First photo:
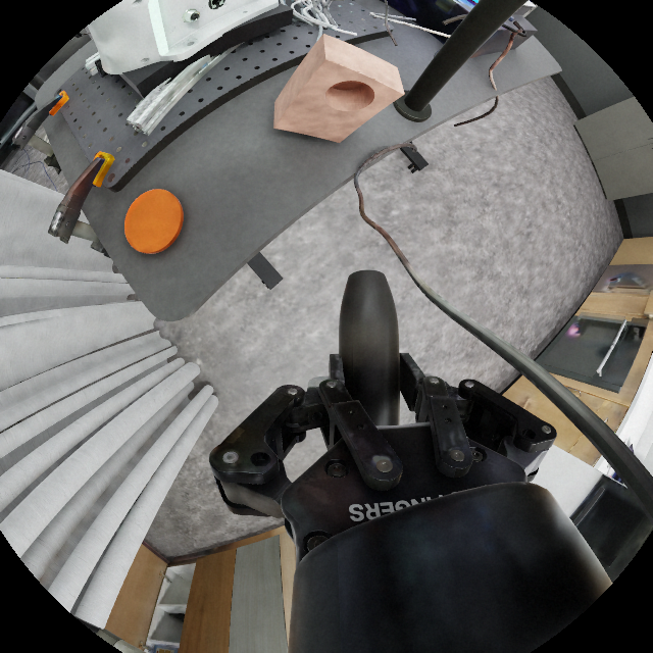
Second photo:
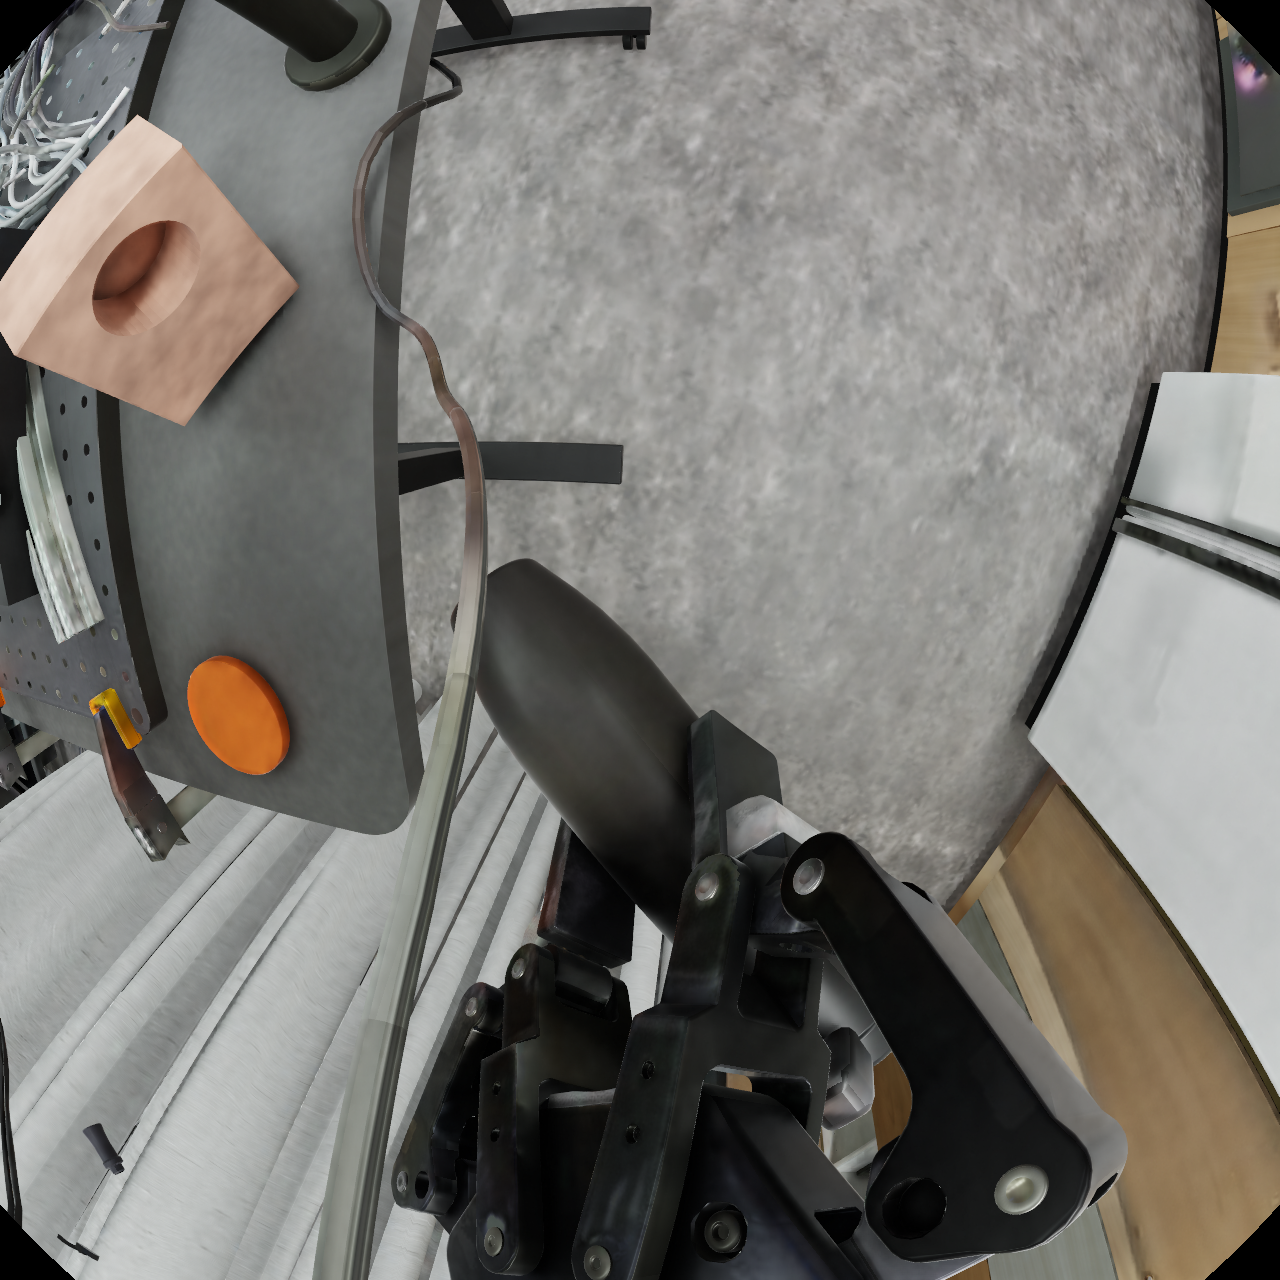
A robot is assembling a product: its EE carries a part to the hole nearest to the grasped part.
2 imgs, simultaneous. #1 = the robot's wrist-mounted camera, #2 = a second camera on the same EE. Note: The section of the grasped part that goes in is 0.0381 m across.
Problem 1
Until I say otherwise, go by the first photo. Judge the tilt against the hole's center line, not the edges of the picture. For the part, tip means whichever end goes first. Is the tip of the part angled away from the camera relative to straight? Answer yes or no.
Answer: yes

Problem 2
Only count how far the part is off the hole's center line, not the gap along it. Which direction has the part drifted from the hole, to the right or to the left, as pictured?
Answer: It has drifted to the right.

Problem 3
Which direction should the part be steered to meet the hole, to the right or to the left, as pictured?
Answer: It should be steered to the left.

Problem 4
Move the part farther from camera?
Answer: No

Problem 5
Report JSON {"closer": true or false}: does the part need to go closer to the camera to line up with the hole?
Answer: {"closer": true}

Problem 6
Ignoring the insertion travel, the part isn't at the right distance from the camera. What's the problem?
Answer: It's too far from the camera.
